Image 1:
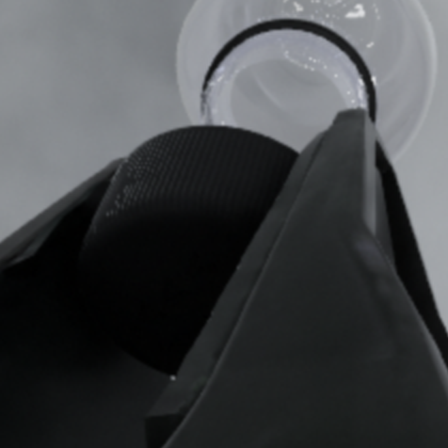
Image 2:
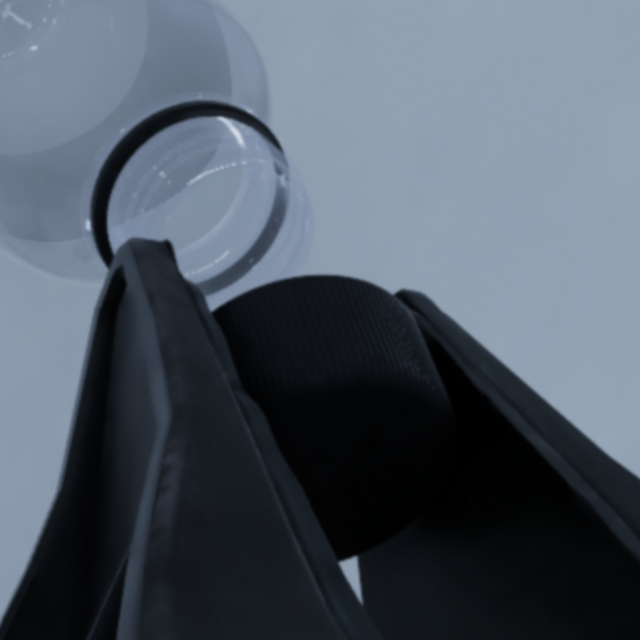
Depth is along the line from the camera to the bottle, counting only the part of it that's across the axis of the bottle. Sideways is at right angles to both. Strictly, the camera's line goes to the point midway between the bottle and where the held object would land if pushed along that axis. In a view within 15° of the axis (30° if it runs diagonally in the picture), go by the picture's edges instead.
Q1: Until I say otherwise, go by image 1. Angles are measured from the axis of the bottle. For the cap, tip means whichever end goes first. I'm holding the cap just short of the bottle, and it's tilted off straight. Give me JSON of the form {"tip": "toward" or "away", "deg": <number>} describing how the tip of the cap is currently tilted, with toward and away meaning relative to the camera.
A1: {"tip": "toward", "deg": 19}
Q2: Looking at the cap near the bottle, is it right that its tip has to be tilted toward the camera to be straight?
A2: No
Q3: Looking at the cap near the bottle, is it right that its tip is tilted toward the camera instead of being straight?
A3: Yes
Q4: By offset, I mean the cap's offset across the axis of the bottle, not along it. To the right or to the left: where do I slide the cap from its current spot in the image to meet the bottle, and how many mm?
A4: To the right, 1.7 mm
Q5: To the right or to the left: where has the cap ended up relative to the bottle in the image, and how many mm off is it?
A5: To the left, 1.7 mm
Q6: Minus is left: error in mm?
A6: -1.7 mm
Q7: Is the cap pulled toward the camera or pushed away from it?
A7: pushed
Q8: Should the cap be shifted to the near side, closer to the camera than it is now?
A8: Yes
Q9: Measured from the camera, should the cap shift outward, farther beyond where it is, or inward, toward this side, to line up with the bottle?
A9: Inward
